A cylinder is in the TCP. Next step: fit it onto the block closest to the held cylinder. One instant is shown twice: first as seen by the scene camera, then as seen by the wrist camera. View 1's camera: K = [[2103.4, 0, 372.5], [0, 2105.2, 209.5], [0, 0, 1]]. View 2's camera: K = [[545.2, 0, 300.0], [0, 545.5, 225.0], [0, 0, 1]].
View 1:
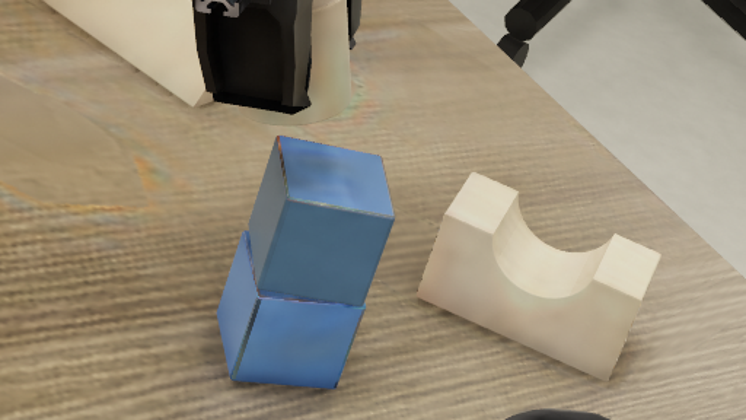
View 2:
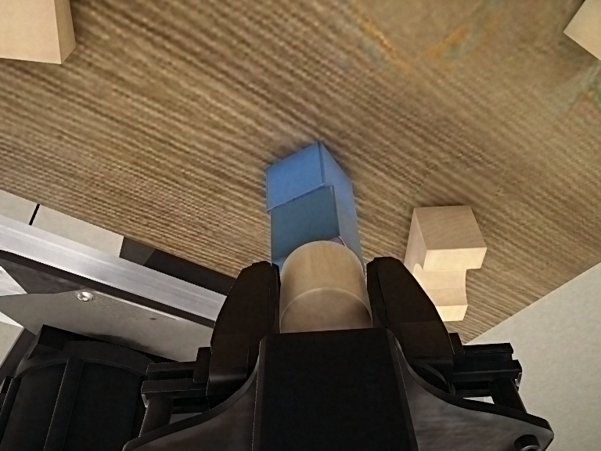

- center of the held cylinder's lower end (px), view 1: (294, 101)
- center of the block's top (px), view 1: (335, 174)
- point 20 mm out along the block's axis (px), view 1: (357, 110)
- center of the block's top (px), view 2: (320, 271)
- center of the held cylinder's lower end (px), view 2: (322, 276)
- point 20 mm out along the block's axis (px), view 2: (324, 313)
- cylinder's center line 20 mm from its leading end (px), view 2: (324, 309)
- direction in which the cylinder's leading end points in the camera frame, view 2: [-0.01, -0.45, 0.89]
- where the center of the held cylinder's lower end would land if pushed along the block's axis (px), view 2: (319, 244)
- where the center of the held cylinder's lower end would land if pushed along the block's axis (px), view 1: (278, 150)
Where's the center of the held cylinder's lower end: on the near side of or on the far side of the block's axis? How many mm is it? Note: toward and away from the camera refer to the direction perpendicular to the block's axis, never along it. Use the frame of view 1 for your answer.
2.4 mm to the far side
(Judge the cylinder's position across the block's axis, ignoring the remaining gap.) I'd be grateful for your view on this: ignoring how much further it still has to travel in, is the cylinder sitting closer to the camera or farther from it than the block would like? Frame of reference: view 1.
farther
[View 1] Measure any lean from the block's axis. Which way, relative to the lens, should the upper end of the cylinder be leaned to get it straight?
Toward the lens
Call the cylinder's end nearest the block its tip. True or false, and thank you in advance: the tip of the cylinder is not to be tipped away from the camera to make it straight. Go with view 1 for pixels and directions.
False
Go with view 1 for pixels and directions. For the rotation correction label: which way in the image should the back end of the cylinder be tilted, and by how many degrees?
Right, 20°
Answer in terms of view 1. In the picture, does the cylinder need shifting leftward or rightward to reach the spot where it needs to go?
It needs shifting rightward.
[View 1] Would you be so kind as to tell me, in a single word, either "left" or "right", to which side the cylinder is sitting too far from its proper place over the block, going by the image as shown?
left
